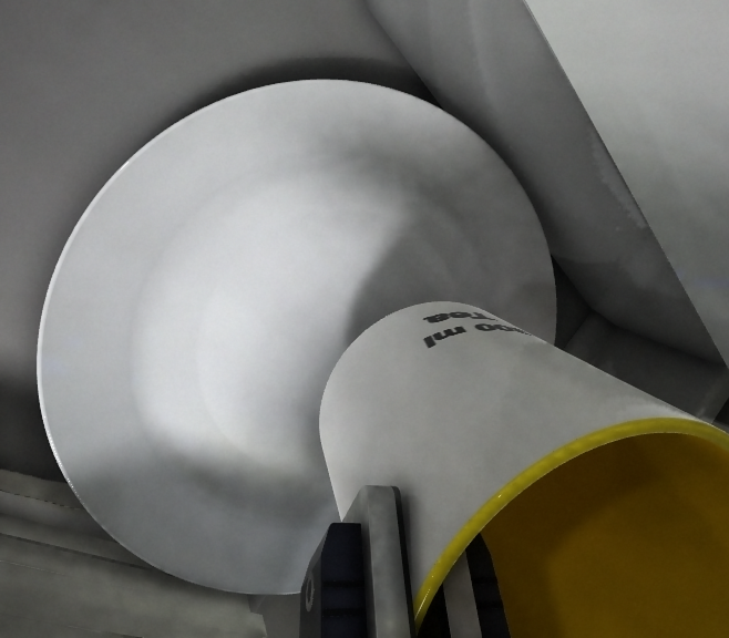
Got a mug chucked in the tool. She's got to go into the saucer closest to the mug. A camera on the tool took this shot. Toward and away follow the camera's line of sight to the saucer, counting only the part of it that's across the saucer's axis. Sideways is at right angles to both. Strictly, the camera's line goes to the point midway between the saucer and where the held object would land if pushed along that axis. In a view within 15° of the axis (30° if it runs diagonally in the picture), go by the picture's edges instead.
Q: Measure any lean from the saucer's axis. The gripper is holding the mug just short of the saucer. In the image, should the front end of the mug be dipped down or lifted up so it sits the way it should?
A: down
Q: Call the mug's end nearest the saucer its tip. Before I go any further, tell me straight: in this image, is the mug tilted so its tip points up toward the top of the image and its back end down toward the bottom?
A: Yes
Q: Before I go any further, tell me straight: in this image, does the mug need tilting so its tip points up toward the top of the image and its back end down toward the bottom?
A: No
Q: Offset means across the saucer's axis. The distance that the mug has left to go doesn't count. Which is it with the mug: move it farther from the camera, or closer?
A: Move it closer to the camera, 23.3 mm.
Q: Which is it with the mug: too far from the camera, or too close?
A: Too far from the camera, 23.3 mm.
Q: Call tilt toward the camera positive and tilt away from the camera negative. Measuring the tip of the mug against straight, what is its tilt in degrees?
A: -6°
